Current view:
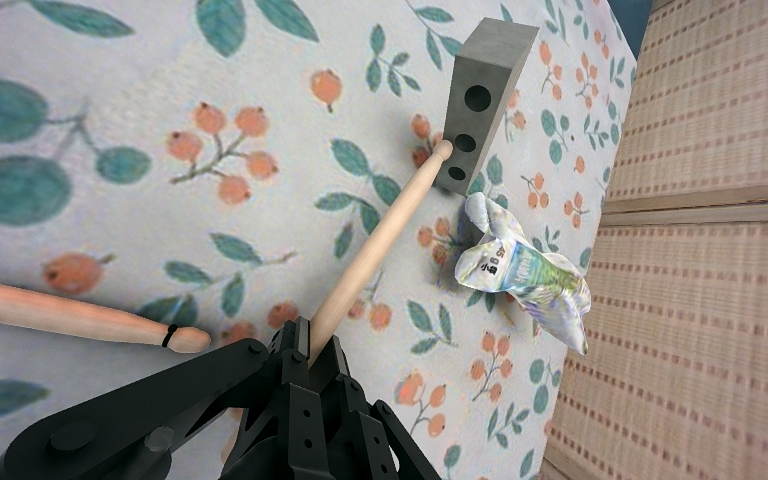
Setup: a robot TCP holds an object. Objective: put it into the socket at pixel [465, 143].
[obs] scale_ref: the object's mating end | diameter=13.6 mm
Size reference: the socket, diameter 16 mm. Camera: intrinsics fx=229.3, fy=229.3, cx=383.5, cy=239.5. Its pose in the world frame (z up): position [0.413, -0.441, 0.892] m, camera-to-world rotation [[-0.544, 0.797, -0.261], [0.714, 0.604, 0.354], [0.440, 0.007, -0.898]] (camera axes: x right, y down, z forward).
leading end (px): (447, 142)
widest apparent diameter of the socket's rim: 22 px
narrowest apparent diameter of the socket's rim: 17 px
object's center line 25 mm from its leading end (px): (431, 166)
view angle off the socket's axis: 46 deg
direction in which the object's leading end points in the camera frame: [0.55, -0.81, 0.23]
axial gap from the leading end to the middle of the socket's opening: 0 mm
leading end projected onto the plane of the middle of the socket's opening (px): (448, 142)
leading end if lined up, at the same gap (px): (464, 143)

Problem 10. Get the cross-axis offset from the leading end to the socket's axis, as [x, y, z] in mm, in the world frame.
[0.0, 6.8, 11.8]

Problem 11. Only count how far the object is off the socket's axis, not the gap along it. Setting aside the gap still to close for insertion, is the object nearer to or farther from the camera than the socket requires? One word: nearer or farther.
farther

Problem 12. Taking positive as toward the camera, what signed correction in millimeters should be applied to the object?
+8 mm

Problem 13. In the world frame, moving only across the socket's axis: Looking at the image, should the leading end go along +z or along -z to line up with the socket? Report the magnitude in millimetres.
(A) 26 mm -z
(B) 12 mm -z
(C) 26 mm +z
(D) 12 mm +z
D

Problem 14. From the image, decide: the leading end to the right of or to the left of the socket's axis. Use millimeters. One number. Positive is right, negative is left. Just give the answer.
-11

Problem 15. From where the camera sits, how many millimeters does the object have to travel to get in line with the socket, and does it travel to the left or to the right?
11 mm, to the right

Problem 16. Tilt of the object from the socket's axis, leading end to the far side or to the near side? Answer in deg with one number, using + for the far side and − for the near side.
-2

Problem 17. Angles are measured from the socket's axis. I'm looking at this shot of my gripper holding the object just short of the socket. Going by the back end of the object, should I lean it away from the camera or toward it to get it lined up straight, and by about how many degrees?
Toward the camera, 2°
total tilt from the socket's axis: 2 deg
